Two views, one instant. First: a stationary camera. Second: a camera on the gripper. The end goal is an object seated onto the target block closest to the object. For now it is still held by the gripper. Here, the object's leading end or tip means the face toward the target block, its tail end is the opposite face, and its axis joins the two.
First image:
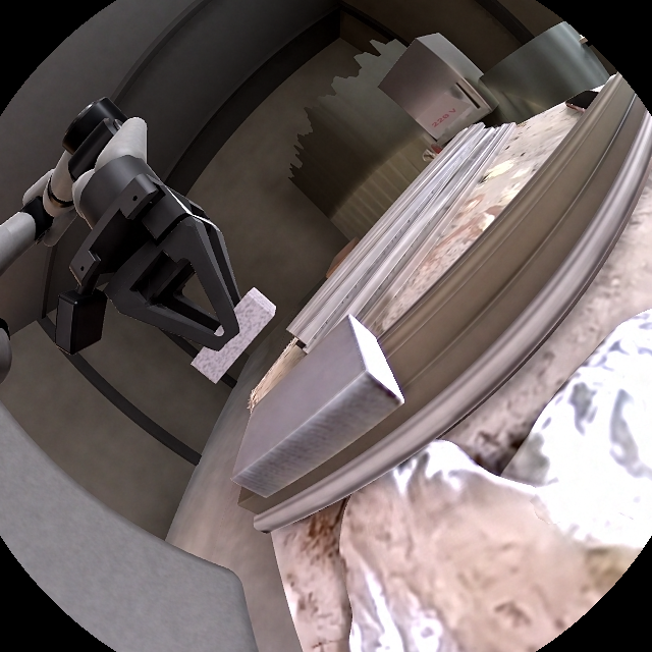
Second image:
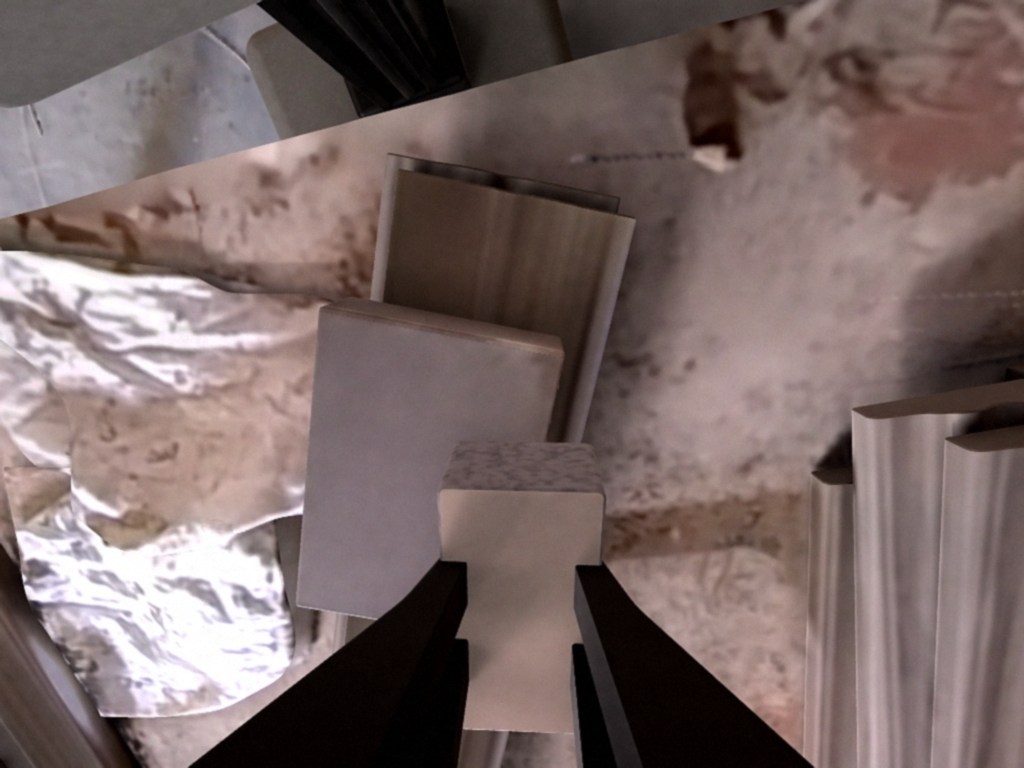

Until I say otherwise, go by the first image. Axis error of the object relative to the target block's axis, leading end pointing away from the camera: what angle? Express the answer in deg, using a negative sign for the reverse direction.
0.6
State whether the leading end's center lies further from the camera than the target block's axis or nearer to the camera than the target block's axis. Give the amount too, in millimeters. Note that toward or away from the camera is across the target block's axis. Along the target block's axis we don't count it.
Further, 30.9 mm
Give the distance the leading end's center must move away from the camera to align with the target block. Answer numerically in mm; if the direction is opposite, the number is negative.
-30.9
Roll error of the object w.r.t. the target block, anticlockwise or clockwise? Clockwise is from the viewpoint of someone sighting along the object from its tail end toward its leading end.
Anticlockwise
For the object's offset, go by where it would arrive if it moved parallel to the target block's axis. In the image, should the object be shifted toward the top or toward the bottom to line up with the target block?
Toward the bottom
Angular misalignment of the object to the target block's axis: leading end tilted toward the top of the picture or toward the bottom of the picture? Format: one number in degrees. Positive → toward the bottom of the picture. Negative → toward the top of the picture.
1.0
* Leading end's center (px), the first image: (246, 344)
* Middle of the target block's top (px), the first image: (290, 395)
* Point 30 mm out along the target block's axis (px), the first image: (246, 362)
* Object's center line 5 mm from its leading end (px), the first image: (240, 339)
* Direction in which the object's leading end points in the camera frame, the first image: [0.72, 0.64, 0.27]
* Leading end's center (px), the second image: (522, 556)
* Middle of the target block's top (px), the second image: (417, 492)
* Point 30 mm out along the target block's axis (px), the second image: (390, 553)
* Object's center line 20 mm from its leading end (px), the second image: (519, 621)
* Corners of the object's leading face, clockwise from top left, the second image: (453, 439), (594, 442), (581, 657), (461, 652)
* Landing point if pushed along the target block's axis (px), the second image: (524, 486)
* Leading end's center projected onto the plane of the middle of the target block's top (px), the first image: (286, 375)
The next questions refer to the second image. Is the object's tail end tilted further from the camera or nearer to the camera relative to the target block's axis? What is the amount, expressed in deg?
Further, 1.2°
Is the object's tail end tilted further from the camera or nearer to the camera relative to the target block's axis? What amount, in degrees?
Further, 1.2°
